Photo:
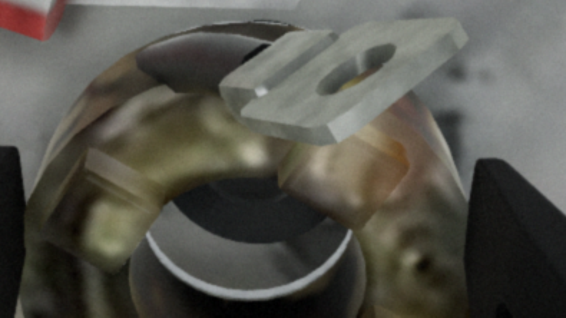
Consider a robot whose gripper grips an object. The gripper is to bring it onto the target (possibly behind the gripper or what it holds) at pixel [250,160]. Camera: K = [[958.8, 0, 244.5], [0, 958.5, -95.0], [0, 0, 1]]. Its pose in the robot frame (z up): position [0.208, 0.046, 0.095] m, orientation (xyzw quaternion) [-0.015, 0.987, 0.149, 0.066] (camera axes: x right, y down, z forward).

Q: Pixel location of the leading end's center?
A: [248, 202]
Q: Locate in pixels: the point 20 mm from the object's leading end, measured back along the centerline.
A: [247, 310]
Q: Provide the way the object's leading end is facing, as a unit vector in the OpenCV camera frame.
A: [0.01, -0.31, 0.95]
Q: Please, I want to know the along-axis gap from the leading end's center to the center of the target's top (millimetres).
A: 3.3 mm
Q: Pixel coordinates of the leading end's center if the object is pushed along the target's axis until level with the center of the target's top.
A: [251, 187]
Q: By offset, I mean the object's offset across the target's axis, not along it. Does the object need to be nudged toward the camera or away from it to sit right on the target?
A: Toward it
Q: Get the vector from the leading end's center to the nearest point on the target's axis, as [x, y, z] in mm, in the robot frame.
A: [0.2, -4.2, 0.0]
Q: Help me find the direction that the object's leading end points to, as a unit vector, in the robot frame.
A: [0.12, -0.01, -0.99]
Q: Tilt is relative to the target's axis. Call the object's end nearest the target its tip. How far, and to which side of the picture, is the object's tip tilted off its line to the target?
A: 7.2° to the left
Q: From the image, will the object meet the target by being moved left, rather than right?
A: Yes
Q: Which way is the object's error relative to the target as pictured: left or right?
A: Right
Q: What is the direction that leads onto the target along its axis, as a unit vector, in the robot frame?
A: [0.00, 0.00, -1.00]
